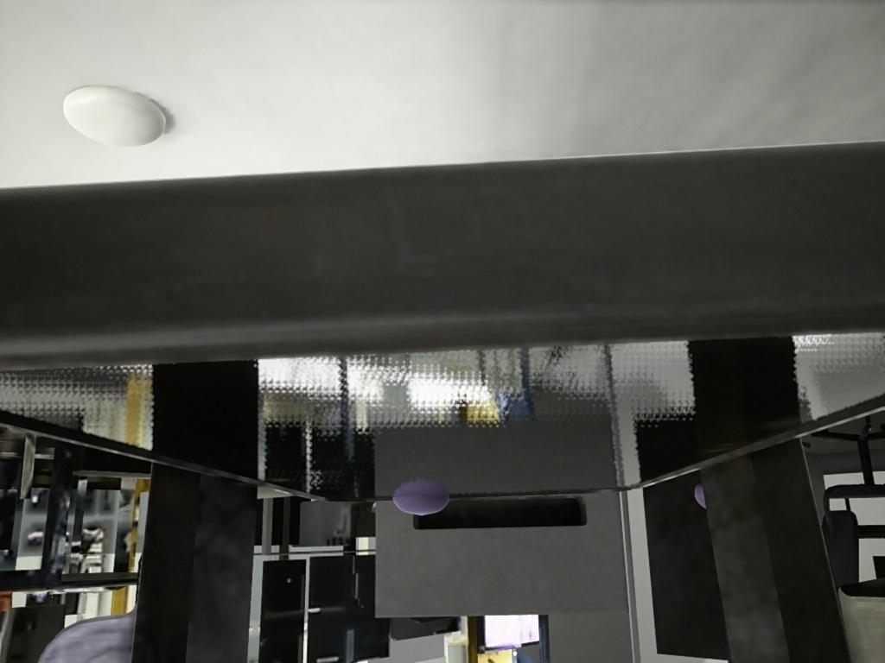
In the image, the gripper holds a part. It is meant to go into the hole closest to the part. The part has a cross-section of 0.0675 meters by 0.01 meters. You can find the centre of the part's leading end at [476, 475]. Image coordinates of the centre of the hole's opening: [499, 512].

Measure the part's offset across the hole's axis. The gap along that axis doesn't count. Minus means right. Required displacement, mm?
-5.9 mm
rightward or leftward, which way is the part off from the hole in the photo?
leftward
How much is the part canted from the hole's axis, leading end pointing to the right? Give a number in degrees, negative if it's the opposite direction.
-0.9
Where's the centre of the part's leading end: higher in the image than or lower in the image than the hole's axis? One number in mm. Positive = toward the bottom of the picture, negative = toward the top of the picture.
-3.2
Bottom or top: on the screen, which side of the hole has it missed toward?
top
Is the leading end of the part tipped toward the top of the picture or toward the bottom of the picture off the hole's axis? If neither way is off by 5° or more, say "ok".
ok
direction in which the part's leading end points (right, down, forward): [0.05, 0.27, 0.96]
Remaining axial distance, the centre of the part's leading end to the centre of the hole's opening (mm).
Hard to tell when looking along the axis: roughly 123 to 155 mm. A side view would help.
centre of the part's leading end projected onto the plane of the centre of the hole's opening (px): [484, 504]
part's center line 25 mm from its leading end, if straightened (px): [472, 465]
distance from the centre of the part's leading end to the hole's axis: 6.7 mm
